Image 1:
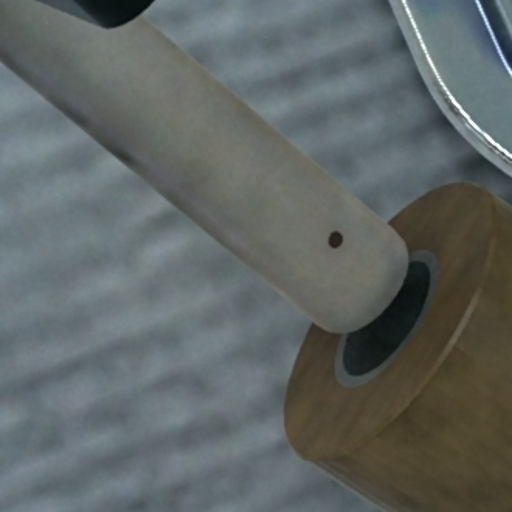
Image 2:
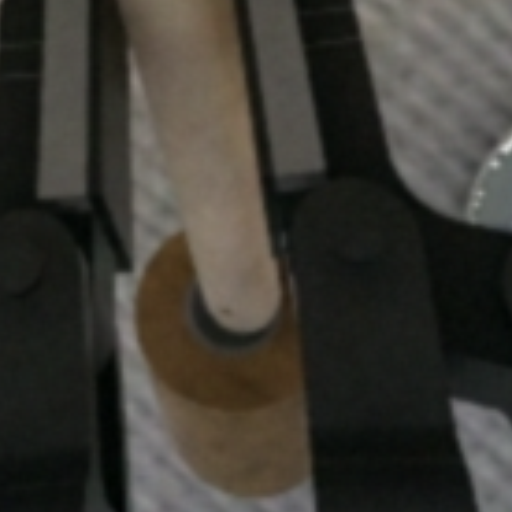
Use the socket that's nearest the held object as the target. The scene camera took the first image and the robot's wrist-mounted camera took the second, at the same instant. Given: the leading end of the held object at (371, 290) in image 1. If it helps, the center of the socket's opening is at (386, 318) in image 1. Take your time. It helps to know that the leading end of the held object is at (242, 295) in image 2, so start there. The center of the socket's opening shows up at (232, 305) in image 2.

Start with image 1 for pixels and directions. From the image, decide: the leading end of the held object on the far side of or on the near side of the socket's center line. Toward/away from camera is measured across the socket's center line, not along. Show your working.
Image 1: leading end at (371, 290), socket at (386, 318)
Image 2: leading end at (242, 295), socket at (232, 305)
Let g be the gap along the axis, d the offset away from image 1's camera, and s the offset downward in image 1
s ≈ -1.8 mm
In image 1 it looks 3.6 mm out along the axis: 0.92 g + 0.4 d = 3.6
In image 2 it looks 2.5 mm across the axis (right is positive): 0.66 d - 0.75 s = 2.5
Solving: g = 3.2 mm, d = 1.7 mm
So: Far side

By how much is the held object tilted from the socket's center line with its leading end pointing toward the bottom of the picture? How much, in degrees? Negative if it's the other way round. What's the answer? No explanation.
5

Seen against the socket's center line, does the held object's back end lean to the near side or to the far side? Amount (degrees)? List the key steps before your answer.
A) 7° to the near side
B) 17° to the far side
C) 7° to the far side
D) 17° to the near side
If it were straight, the held object would be seen about 67° from end-on
It's seen about 60° from end-on
Its back end leans 67 - 60 = 7° to the near side, so its leading end points to the far side
So: A

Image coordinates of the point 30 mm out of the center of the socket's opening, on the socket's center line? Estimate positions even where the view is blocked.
(204, 194)

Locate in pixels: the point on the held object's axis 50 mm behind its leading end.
(101, 63)

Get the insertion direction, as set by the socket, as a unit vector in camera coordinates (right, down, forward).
[0.76, 0.52, 0.39]

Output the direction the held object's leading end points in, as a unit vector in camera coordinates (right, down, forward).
[0.66, 0.56, 0.49]

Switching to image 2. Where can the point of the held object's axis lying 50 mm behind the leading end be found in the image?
(220, 192)

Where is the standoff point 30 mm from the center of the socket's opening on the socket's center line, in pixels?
(216, 226)

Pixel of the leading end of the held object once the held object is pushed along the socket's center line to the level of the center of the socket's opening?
(244, 303)

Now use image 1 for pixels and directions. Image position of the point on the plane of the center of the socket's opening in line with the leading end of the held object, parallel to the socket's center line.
(390, 303)

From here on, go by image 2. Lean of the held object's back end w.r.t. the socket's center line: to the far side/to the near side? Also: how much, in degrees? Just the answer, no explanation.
Near side, 9°
